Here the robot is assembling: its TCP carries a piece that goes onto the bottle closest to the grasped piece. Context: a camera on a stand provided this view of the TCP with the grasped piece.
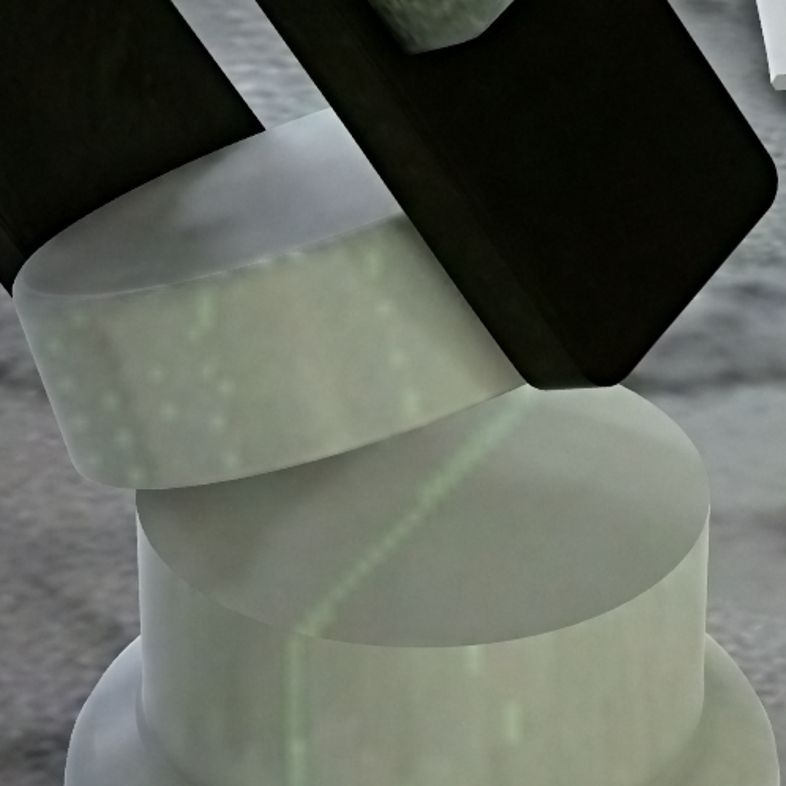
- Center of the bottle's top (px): [425, 485]
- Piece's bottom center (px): [398, 348]
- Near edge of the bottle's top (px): [426, 648]
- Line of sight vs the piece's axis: 77°
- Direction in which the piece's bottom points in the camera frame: [0.31, 0.92, 0.23]
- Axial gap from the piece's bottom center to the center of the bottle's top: 13.5 mm
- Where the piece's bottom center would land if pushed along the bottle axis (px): [399, 514]
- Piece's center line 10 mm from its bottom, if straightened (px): [398, 222]
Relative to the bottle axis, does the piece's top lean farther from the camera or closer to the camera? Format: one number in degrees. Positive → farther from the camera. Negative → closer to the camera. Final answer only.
17
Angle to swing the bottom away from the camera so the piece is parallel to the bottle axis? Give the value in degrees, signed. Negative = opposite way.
17
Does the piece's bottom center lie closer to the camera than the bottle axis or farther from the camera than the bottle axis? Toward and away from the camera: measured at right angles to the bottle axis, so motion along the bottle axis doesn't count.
Closer
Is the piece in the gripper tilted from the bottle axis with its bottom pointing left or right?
Right
